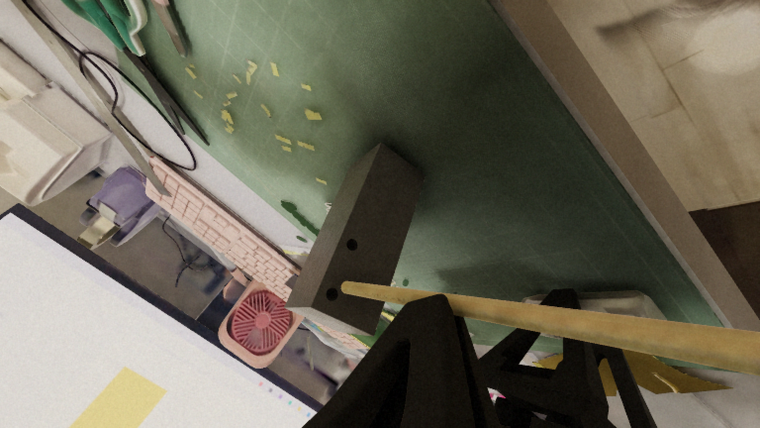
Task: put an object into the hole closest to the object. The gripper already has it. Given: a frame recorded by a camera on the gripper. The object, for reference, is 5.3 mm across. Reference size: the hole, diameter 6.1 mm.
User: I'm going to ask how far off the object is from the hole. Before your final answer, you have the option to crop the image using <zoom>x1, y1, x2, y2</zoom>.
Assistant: <zoom>300, 250, 400, 350</zoom>
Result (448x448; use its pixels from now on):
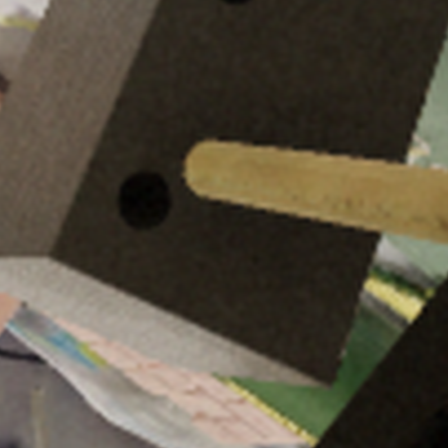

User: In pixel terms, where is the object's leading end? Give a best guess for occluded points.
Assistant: (207, 168)

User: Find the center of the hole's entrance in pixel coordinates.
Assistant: (144, 200)

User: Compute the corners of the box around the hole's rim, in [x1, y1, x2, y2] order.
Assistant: [117, 170, 171, 230]

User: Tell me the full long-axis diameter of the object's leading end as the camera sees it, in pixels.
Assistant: 55

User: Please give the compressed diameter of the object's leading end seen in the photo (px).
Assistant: 48

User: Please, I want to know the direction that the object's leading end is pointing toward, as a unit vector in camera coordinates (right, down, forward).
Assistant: [-0.52, 0.12, 0.84]

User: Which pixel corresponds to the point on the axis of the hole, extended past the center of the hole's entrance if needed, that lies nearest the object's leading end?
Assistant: (203, 194)

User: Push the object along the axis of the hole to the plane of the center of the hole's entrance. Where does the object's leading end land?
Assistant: (148, 175)

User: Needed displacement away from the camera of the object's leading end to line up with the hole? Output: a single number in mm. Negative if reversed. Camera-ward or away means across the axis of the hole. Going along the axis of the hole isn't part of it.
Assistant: -0.6

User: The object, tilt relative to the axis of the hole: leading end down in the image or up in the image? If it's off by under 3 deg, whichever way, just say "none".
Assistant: up

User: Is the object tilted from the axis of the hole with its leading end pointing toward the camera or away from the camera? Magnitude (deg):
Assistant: 2 deg away

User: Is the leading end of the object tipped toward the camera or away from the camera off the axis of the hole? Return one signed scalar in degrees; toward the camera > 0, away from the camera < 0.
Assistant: -2
